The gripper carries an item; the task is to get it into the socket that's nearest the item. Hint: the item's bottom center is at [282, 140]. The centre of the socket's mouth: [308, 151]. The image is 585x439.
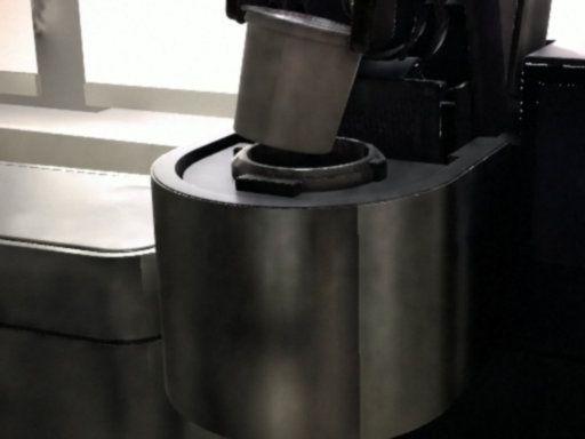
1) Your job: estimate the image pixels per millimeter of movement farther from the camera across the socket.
0.7
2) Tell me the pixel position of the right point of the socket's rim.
[369, 150]
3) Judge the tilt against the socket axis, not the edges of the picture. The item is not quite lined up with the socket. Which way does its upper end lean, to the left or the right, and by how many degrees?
To the right, 14°
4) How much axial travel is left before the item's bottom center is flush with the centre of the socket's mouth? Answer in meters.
0.0057 m
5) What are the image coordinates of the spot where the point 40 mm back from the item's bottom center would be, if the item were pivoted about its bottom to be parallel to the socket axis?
[278, 31]
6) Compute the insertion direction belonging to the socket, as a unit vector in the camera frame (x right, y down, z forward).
[0.03, 0.95, 0.31]
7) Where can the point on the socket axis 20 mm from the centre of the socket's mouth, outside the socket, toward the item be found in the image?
[306, 99]
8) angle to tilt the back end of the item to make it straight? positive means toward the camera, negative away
+3°
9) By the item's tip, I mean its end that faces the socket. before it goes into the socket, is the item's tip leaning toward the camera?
yes
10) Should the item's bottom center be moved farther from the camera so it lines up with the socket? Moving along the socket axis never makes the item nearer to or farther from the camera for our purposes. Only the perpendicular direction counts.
Yes
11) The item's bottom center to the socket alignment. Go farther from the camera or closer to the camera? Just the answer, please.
Farther
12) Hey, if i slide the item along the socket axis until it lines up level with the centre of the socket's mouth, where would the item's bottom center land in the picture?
[282, 155]
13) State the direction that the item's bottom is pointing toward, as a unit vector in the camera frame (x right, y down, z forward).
[-0.22, 0.95, 0.24]
